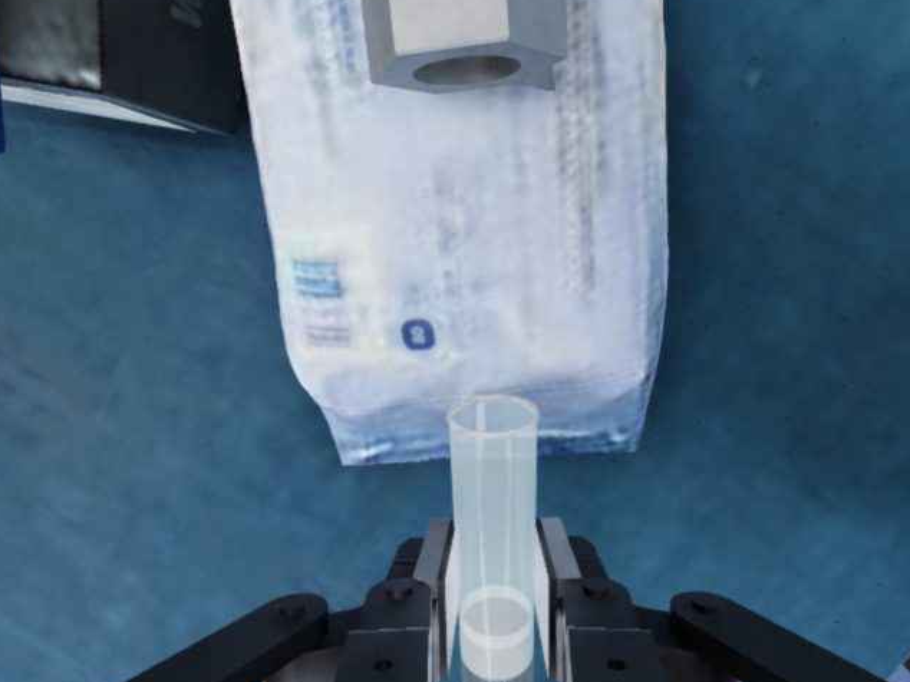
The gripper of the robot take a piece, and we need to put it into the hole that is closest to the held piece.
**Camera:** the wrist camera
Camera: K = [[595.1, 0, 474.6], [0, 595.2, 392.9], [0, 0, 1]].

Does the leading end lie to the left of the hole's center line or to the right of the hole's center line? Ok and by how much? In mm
Left, 0.4 mm

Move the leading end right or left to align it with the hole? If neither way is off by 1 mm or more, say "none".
none

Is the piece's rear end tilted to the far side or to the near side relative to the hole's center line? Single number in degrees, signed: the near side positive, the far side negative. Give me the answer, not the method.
-8

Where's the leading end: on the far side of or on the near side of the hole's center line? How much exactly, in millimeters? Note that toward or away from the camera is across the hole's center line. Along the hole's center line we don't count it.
Near side, 9.1 mm

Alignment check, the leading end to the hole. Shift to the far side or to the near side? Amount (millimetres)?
Far side, 9.1 mm

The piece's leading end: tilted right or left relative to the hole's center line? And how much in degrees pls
Right, 3°

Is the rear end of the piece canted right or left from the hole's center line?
Left

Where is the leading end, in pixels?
(492, 411)

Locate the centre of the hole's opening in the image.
(466, 71)

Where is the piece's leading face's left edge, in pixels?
(446, 413)

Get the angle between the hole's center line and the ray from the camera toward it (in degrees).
77°

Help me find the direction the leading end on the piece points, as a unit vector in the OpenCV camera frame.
[-0.03, -0.92, -0.40]

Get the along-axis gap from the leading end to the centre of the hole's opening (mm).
71.5 mm

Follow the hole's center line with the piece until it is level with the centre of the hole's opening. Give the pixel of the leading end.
(464, 59)

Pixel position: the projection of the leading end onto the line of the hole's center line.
(493, 400)
